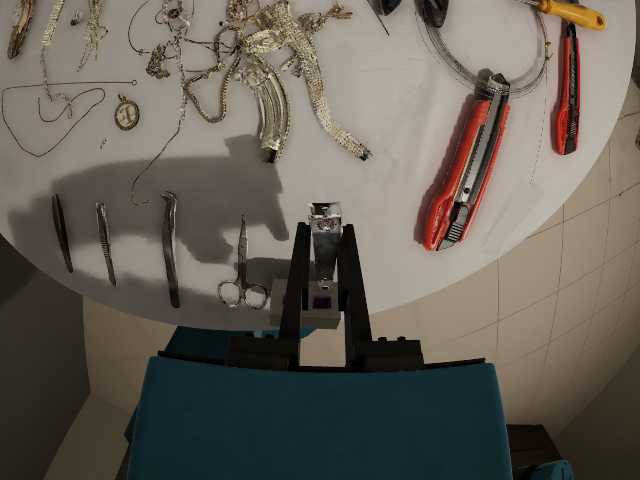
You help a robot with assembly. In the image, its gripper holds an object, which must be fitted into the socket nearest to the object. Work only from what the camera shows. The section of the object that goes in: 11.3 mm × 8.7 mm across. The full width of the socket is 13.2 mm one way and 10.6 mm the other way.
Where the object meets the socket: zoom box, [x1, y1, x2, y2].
[270, 240, 370, 340]
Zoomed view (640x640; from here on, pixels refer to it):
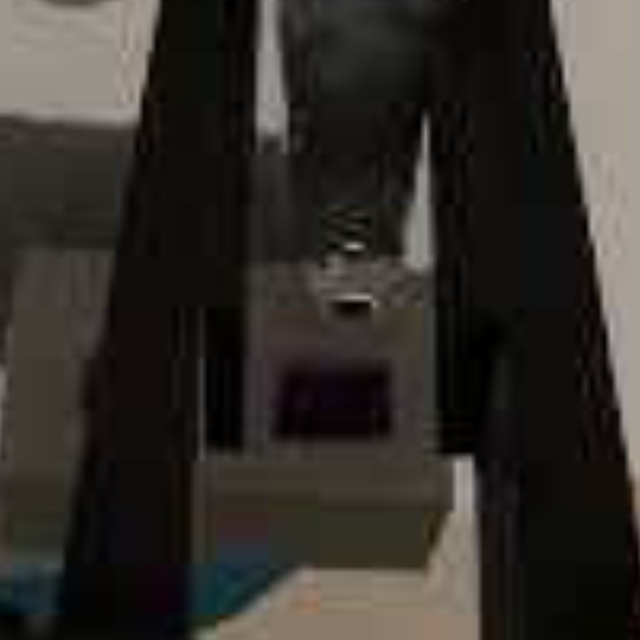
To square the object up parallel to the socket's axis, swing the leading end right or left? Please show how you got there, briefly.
Leading end at (353, 298)
30 mm back along its center line: (358, 136)
If it were straight, that would be at (389, 141)
The difference has a component of 31.4 px left
At about 10.51 px/mm, that's 31.4 / 10.51 = 3.0 mm
Its rear end leans asin(3.0 / 30) = 6° that way, so its leading end points right
Answer: Left
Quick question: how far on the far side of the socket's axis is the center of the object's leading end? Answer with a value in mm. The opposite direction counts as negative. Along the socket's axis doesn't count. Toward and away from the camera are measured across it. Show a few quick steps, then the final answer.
Leading end at (353, 298), socket at (334, 399)
Gap along the axis ≈ 18.8 mm
Pushed straight in, it lands at (334, 378)
Its miss has a component of 21.2 px away from the camera
Scale that way ≈ 7.59 px/mm
Offset = 21.2 / 7.59 = 2.8 mm
Answer: +2.8
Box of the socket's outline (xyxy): [276, 356, 391, 443]
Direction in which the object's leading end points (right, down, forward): [0.00, 0.64, 0.77]
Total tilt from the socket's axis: 6°
